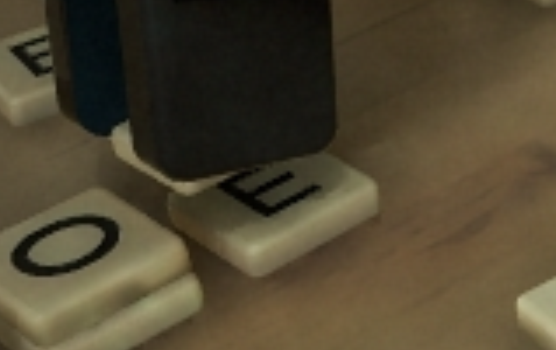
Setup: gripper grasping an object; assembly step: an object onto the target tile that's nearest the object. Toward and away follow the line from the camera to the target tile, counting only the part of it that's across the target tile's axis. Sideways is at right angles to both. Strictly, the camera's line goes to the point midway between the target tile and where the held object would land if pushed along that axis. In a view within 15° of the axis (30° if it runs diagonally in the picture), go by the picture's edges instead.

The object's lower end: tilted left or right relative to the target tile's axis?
Right
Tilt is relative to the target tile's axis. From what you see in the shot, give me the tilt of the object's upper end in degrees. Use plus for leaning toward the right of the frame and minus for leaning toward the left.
-4°
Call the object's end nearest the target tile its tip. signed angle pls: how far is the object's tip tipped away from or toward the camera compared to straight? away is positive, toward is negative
-5°
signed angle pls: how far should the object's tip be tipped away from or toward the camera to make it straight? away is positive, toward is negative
+5°
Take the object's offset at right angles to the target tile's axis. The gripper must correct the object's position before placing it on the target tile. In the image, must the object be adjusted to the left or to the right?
To the right
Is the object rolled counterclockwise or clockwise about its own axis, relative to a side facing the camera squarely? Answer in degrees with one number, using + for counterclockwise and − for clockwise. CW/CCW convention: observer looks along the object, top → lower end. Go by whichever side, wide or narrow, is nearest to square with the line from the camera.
20
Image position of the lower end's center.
(222, 140)
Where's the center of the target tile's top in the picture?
(270, 186)
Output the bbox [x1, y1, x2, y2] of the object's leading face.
[112, 88, 332, 199]
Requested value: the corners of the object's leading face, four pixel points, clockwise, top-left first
(112, 155), (252, 88), (332, 125), (188, 199)
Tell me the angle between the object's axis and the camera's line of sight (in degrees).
66°
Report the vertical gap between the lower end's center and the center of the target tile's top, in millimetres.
7.5 mm
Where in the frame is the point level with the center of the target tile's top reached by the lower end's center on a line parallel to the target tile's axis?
(236, 192)
